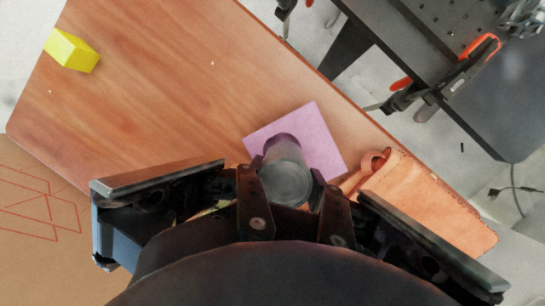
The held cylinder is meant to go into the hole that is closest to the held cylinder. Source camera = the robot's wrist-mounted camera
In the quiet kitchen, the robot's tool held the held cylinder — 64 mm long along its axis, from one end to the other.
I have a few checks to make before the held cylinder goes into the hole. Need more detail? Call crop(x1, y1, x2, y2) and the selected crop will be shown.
crop(250, 110, 350, 210)
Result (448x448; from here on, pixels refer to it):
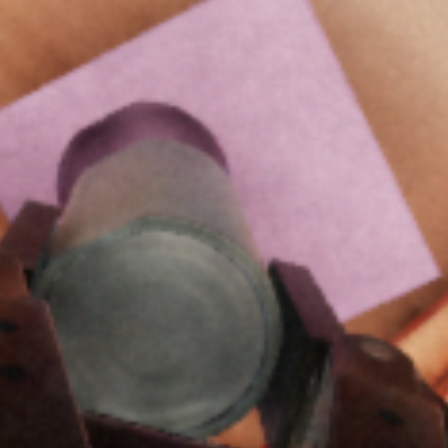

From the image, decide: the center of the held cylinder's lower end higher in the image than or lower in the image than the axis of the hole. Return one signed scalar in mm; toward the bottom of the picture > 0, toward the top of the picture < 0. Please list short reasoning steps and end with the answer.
Leading end at [153, 222], hole at [142, 187]
Gap along the axis ≈ 6.9 mm
Pushed straight in, it lands at [153, 217]
Its miss has a component of 29.2 px toward the bottom of the picture
Scale that way ≈ 3.87 px/mm
Offset = 29.2 / 3.87 = 7.5 mm
So: +7.5

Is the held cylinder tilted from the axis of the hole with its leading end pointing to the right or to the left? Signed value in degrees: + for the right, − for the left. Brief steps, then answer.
Leading end at [153, 222]
50 mm back along its center line: [152, 305]
If it were straight, that would be at [157, 278]
The difference has a component of 4.6 px to the left
At about 5.51 px/mm, that's 4.6 / 5.51 = 0.8 mm
Its back end leans asin(0.8 / 50) = 1° that way, so its leading end points to the right
So: +1

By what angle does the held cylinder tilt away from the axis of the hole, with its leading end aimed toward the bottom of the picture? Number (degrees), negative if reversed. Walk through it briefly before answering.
Leading end at [153, 222]
50 mm back along its center line: [152, 305]
If it were straight, that would be at [157, 278]
The difference has a component of 28.1 px toward the bottom of the picture
At about 5.25 px/mm, that's 28.1 / 5.25 = 5.4 mm
Its back end leans asin(5.4 / 50) = 6° that way, so its leading end points toward the top of the picture
So: -6
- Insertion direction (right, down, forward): [0.05, -0.17, 0.98]
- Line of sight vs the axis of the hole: 9°
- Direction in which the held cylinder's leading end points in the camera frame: [0.07, -0.27, 0.96]
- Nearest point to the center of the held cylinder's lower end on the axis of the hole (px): [142, 192]
